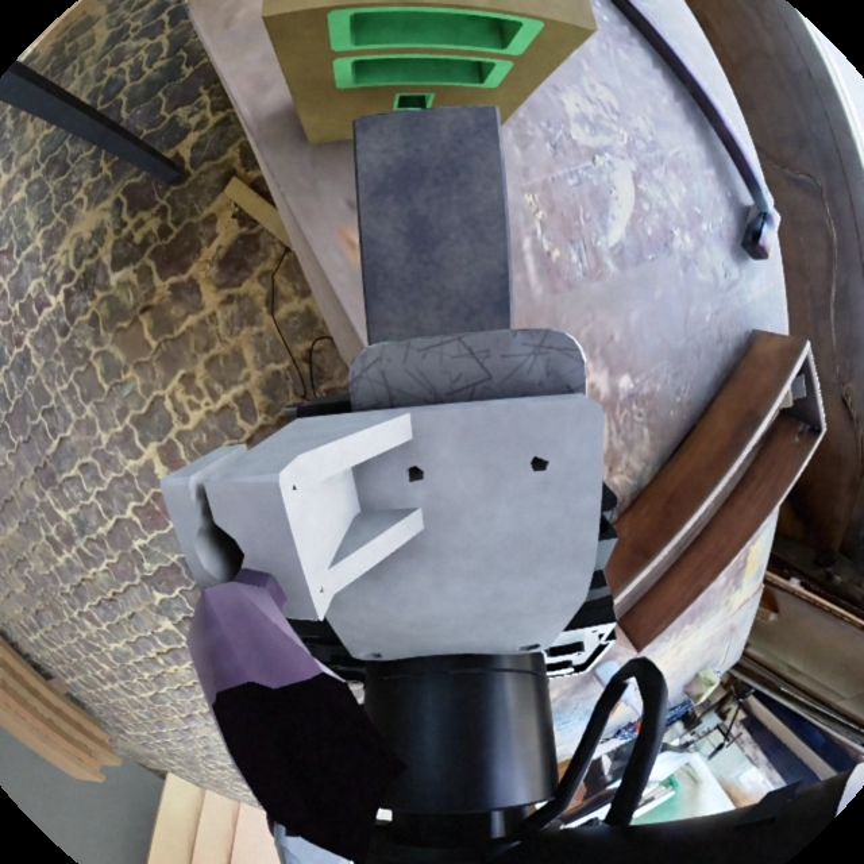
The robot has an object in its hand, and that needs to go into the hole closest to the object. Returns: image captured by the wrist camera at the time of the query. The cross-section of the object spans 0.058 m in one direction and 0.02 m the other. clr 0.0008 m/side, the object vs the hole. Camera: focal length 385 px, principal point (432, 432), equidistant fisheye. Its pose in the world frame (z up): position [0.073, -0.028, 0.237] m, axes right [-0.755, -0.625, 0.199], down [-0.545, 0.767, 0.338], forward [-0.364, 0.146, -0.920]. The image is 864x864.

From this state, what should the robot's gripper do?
Twist the object 14° clockwise, as seen from its tail end. Then guide it straight in.
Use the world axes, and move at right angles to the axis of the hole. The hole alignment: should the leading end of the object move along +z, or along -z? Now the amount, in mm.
+z, 0.2 mm
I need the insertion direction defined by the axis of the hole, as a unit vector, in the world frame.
[0.69, -0.72, 0.00]
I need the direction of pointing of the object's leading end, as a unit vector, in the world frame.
[0.69, -0.73, 0.00]
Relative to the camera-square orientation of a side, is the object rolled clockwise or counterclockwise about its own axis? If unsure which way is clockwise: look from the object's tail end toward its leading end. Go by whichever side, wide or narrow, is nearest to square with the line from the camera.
Counterclockwise
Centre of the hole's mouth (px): (422, 70)
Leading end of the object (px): (426, 116)
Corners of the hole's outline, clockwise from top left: (351, 60), (497, 62), (483, 84), (352, 84)
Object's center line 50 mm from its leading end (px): (434, 225)
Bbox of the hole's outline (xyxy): [351, 60, 497, 84]
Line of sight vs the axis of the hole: 57°
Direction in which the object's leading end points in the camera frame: [-0.06, -0.93, -0.36]
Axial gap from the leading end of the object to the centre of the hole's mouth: 25.2 mm
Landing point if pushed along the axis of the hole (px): (422, 70)
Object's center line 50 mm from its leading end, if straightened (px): (435, 224)
